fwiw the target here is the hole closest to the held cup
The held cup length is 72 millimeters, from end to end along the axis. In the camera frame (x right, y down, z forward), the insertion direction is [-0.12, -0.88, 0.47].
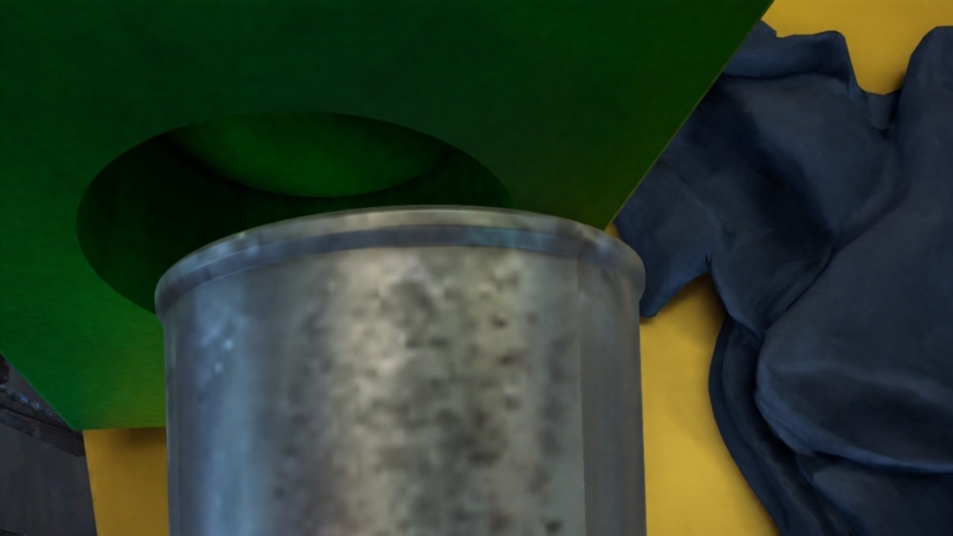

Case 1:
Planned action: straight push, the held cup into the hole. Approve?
Not yet. Tilt the held cup's tail end 10° toward the viewer, pivoting on its leading end. Move the held cup 13.7 mm to the left and 11.5 mm away from the viewer. Then guide it straight in.
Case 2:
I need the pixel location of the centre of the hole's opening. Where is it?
(315, 259)
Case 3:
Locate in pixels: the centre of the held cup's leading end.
(409, 301)
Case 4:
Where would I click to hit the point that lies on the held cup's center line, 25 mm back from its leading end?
(417, 487)
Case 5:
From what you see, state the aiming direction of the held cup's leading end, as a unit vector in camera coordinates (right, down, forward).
[-0.08, -0.95, 0.31]
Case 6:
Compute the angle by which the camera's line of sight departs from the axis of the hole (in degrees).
60°
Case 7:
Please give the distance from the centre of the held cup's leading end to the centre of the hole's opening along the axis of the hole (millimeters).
14.1 mm
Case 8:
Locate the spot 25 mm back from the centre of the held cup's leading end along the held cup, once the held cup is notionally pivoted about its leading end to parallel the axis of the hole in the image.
(422, 482)
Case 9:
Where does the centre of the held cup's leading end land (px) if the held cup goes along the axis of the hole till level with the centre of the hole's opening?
(403, 218)
